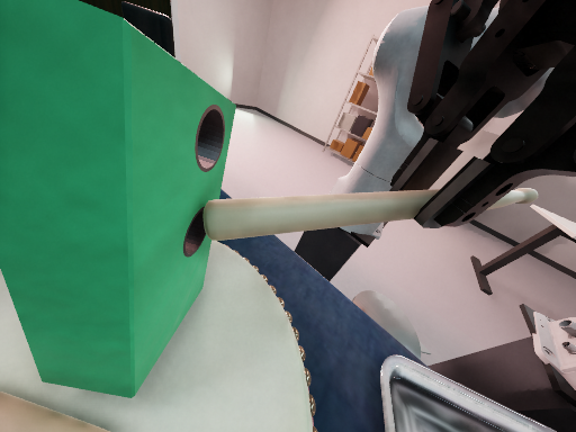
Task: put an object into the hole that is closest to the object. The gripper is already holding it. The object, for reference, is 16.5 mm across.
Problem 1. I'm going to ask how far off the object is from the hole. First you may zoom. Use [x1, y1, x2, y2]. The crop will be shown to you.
[120, 150, 320, 350]
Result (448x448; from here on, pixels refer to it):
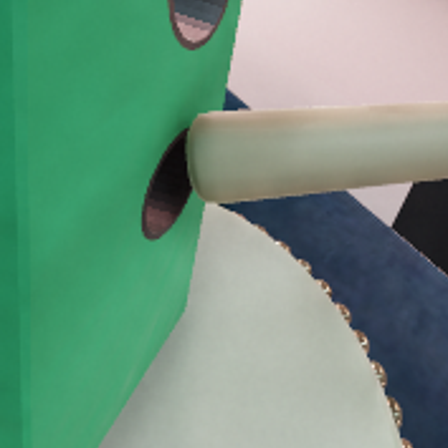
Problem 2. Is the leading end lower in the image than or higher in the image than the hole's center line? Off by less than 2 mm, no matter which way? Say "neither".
higher
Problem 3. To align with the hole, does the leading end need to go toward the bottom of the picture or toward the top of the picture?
down
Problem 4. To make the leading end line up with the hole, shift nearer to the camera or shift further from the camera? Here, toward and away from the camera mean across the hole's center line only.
further
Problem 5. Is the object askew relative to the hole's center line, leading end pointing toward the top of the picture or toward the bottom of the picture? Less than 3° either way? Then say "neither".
down
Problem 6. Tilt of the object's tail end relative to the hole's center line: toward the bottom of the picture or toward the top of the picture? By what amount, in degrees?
up, 23°
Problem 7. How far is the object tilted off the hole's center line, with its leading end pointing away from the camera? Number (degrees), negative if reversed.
-8
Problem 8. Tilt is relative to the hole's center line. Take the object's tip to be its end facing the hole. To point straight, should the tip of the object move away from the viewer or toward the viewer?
away
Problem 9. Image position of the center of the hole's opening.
(176, 182)
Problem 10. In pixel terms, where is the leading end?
(191, 159)
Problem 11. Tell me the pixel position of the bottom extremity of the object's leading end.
(194, 202)
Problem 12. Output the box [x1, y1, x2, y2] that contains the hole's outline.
[146, 133, 200, 233]
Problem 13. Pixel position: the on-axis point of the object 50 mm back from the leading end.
(447, 139)
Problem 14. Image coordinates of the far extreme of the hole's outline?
(192, 185)
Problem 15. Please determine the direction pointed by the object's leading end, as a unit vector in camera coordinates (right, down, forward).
[-0.95, 0.08, -0.30]
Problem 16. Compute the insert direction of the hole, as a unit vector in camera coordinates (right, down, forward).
[-0.95, -0.30, -0.10]
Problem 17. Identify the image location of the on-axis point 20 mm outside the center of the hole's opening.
(280, 212)
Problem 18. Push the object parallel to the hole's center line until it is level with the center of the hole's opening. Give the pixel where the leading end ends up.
(175, 154)
